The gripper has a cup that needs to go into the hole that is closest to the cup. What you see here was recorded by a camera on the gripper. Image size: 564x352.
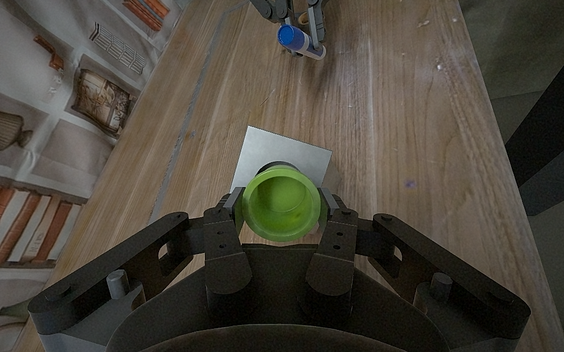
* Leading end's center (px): [281, 189]
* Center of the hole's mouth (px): [279, 187]
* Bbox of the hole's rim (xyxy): [252, 161, 305, 213]
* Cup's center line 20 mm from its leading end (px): [281, 198]
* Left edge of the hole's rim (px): [252, 187]
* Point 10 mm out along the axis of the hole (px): [279, 189]
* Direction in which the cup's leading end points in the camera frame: [0.00, -0.28, 0.96]
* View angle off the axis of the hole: 10°

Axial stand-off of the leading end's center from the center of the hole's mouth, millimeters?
Can't tell exactly from nearly end-on: probably 0 to 9 mm. A side view would settle it.
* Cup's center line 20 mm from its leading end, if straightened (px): [282, 194]
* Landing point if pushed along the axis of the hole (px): [281, 187]

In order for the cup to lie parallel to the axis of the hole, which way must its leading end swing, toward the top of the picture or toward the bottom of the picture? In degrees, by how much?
9° down

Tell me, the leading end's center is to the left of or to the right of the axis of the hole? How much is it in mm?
1.8 mm right

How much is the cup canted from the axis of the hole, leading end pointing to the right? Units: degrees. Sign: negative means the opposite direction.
1
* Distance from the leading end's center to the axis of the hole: 1.8 mm
